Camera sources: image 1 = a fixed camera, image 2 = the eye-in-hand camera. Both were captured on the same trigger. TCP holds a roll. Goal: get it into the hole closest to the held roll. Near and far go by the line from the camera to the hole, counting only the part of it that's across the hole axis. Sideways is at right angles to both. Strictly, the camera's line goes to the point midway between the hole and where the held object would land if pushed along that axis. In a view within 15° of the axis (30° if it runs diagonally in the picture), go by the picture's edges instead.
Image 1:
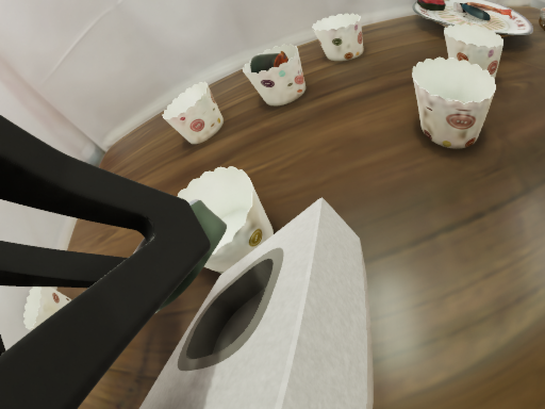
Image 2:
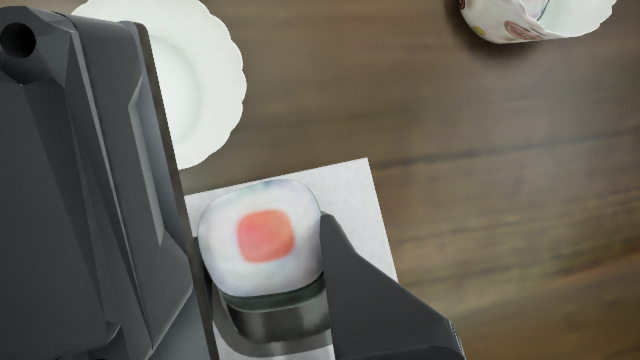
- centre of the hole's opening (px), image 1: (228, 309)
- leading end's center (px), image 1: (187, 271)
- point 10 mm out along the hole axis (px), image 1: (203, 288)
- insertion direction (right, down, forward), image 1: [0.70, 0.70, 0.14]
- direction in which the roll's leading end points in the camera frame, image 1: [0.69, 0.69, 0.20]
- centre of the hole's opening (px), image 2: (284, 280)
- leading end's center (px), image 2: (271, 254)
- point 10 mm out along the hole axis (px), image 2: (278, 267)
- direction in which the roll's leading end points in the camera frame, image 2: [0.08, 0.47, 0.88]
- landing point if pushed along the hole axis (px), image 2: (281, 276)
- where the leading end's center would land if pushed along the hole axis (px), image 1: (228, 306)
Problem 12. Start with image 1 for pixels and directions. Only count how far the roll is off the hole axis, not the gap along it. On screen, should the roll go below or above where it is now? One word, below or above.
below
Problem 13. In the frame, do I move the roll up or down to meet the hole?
down
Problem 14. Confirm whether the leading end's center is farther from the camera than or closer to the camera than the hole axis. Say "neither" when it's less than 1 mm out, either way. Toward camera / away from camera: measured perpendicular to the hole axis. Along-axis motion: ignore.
farther
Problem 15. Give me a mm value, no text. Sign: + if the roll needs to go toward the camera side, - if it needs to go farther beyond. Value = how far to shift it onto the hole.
1
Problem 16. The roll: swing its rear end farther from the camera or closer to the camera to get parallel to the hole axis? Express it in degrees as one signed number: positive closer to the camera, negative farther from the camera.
-3
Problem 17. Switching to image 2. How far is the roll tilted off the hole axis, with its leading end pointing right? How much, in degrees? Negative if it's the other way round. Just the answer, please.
-1
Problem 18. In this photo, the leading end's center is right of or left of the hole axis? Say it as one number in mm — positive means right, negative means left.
0
